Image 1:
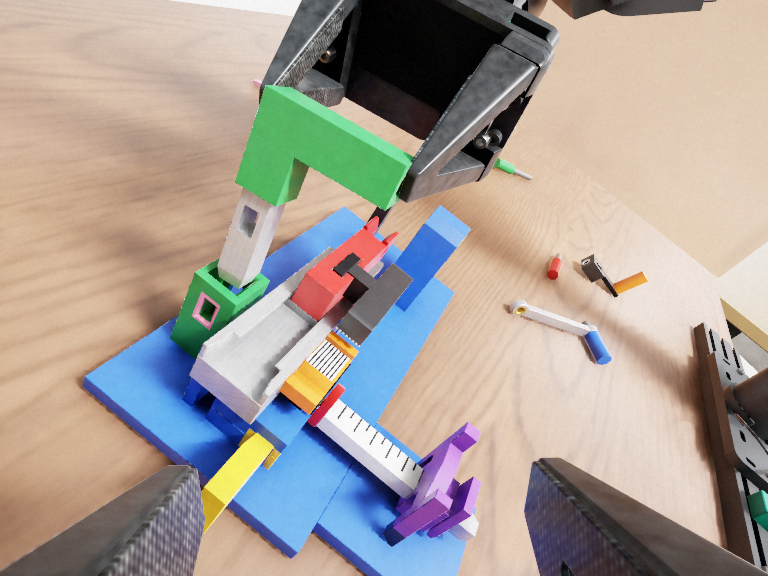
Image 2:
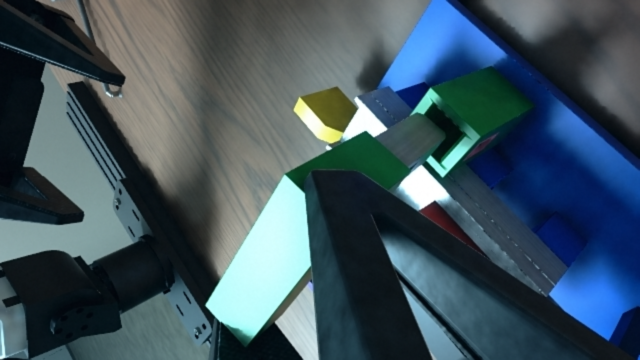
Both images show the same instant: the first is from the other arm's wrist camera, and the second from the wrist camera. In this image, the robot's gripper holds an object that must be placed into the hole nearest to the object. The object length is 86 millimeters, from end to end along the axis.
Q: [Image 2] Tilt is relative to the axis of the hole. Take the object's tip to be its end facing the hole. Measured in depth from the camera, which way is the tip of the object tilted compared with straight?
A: Away from the camera

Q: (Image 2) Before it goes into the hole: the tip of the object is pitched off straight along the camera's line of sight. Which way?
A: Away from the lens

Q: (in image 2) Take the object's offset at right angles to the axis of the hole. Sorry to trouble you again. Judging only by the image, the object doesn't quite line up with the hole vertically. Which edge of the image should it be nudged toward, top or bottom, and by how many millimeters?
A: Bottom, 2 mm

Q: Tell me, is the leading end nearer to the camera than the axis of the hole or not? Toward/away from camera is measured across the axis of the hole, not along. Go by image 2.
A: no

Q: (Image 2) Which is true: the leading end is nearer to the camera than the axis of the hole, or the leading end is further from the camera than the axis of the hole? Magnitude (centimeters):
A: further, 0.3 cm

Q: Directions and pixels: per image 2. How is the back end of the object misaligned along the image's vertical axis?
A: Tilted down

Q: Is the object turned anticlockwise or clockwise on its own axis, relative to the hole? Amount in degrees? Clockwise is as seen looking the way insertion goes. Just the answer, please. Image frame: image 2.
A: anticlockwise, 1°
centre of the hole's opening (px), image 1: (234,276)
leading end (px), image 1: (235,279)
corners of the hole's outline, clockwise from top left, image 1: (208,272), (232,258), (258,279), (236,295)
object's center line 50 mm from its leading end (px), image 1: (269,182)
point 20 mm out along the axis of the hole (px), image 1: (248,246)
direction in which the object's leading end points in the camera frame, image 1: [-0.42, 0.79, 0.45]
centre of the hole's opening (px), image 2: (436,133)
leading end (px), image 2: (426,133)
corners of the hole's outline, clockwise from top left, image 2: (433,103), (465,134), (439,163), (410,133)
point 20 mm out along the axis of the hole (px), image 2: (406,148)
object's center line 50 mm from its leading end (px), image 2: (364,177)
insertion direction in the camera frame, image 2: [0.69, -0.32, 0.65]
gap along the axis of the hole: 0.2 cm
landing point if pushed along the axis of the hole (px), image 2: (428,132)
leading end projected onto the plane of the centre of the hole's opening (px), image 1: (234,281)

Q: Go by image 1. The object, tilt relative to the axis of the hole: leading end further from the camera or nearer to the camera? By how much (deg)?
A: nearer, 10°

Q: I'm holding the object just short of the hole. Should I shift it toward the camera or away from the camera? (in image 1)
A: I should shift it away from the camera.

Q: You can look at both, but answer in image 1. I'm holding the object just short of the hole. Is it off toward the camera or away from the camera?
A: It's off toward the camera.
